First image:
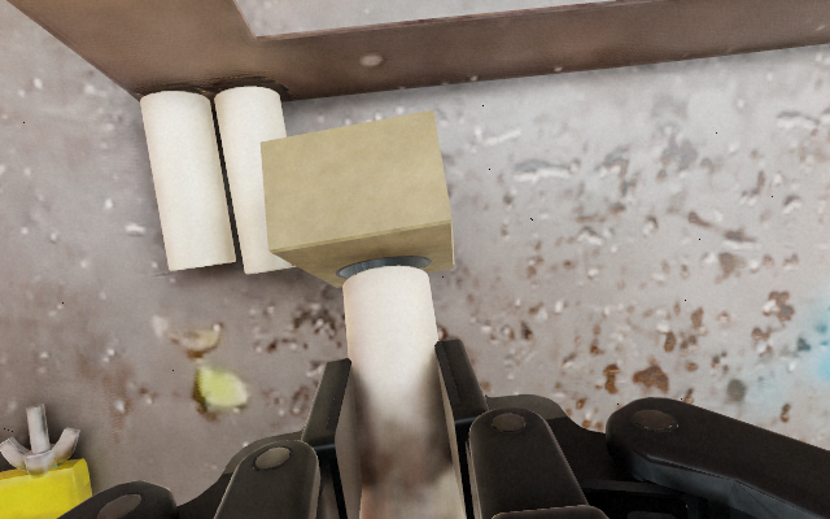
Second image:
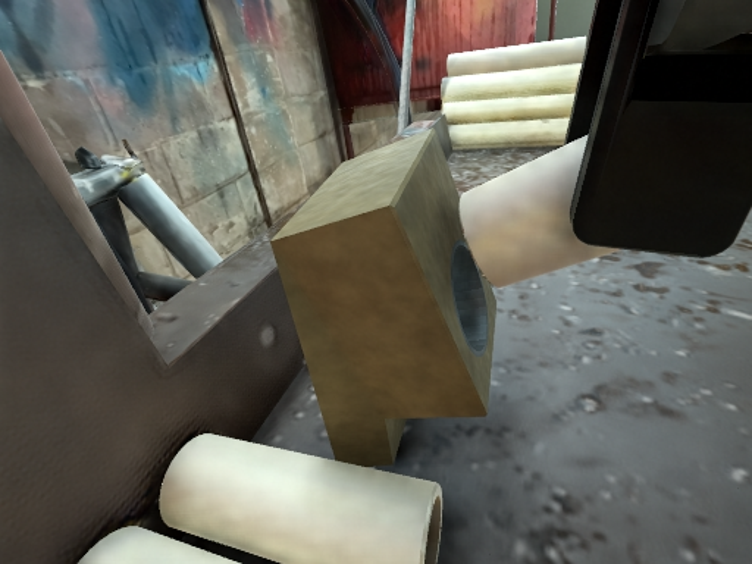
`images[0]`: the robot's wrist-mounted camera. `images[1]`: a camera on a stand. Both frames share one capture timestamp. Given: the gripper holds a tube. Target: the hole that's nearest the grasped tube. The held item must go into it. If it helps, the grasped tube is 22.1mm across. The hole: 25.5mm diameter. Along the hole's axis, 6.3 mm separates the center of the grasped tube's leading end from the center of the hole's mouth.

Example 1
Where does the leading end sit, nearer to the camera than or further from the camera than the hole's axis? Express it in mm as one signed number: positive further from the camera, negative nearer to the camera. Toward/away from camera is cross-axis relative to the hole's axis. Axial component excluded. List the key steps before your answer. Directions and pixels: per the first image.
The first image: leading end at [385, 281], hole at [384, 268]
The second image: leading end at [482, 240], hole at [471, 297]
Let g be the gap along the axis, d the offset away from the first image's camera, and s the offset to the right in the first image
s ≈ 0.0 mm
In the first image it looks 3.4 mm out along the axis: 0.98 g + 0.21 d = 3.4
In the second image it looks -11.9 mm across the axis (down is positive): 0.87 d - 0.49 s = -11.9
Solving: g = 6.4 mm, d = -13.7 mm
Answer: -13.7
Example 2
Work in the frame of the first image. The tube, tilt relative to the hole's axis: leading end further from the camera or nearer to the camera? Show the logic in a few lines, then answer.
If it were straight, the tube would be seen about 80° from end-on
It's seen about 70° from end-on
Its tail end leans 80 - 70 = 10° nearer to the camera, so its leading end points further from the camera
Answer: further
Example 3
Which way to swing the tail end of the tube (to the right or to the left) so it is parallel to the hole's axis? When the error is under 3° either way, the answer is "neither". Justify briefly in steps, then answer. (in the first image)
Leading end at [385, 281]
50 mm back along its center line: [411, 497]
If it were straight, that would be at [413, 489]
The difference has a component of 3.1 px to the left
At about 4.44 px/mm, that's 3.1 / 4.44 = 0.7 mm
Its tail end leans asin(0.7 / 50) = 1° that way, so its leading end points to the right
Answer: neither
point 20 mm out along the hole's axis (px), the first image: [393, 337]
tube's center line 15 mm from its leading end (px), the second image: [552, 213]
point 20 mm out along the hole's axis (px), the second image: [562, 282]
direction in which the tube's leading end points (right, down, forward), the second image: [-0.79, 0.31, 0.53]
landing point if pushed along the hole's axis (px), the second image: [454, 246]
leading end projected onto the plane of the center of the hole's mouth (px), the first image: [382, 257]
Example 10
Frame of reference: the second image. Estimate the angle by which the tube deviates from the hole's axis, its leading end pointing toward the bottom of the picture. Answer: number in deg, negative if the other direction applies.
8
